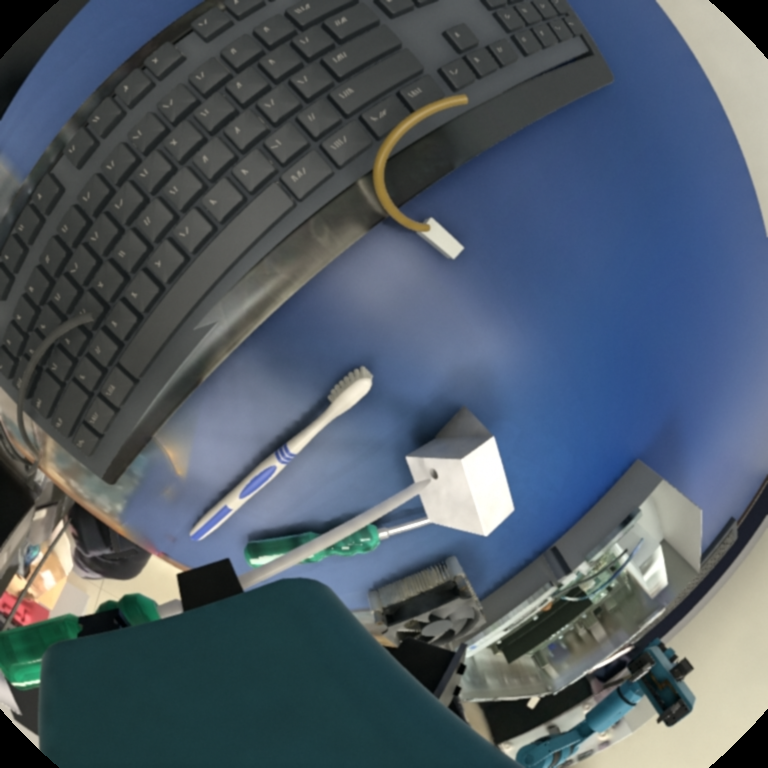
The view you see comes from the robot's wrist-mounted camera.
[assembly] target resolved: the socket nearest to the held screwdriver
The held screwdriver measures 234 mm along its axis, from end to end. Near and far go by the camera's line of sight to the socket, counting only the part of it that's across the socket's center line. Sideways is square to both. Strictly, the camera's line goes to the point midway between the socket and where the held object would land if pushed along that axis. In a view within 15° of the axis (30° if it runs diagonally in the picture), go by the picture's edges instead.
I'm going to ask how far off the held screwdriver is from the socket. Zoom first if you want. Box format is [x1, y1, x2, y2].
[370, 430, 470, 530]
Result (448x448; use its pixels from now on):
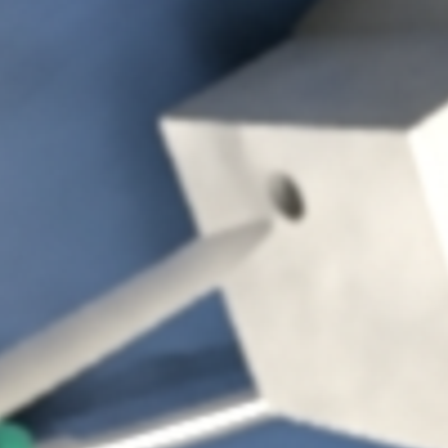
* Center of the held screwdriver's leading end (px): (269, 224)
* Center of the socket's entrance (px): (286, 196)
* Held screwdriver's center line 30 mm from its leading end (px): (95, 329)
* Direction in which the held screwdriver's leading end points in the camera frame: [0.74, -0.24, 0.63]
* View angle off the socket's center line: 57°
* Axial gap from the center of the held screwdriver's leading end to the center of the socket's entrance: 1 mm
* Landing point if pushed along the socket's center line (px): (275, 220)
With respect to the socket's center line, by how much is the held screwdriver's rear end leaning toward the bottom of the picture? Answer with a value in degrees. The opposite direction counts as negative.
-1
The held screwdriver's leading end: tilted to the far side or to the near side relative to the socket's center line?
Far side
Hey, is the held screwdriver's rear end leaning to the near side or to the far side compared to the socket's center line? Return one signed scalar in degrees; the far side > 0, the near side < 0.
-7
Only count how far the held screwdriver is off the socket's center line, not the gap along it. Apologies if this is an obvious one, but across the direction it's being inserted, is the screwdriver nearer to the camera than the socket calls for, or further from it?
further
